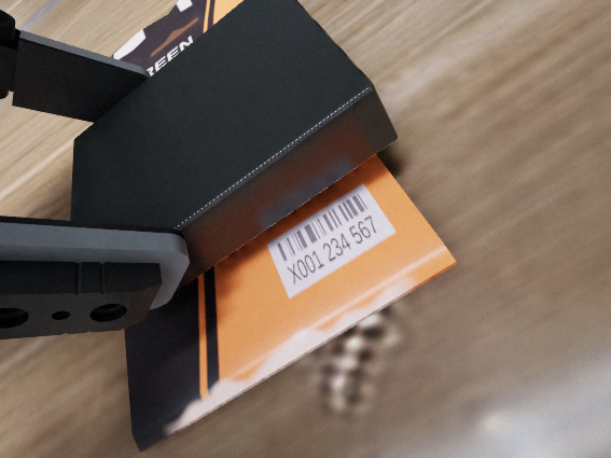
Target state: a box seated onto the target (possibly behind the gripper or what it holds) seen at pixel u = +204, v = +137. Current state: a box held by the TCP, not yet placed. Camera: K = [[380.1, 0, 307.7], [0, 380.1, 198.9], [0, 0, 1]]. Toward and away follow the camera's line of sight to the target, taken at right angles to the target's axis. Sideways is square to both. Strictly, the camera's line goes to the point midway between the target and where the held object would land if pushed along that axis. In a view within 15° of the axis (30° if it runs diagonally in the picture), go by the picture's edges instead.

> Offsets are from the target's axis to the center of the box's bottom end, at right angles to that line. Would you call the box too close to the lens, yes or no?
Yes
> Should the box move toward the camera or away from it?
away
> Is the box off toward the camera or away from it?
toward
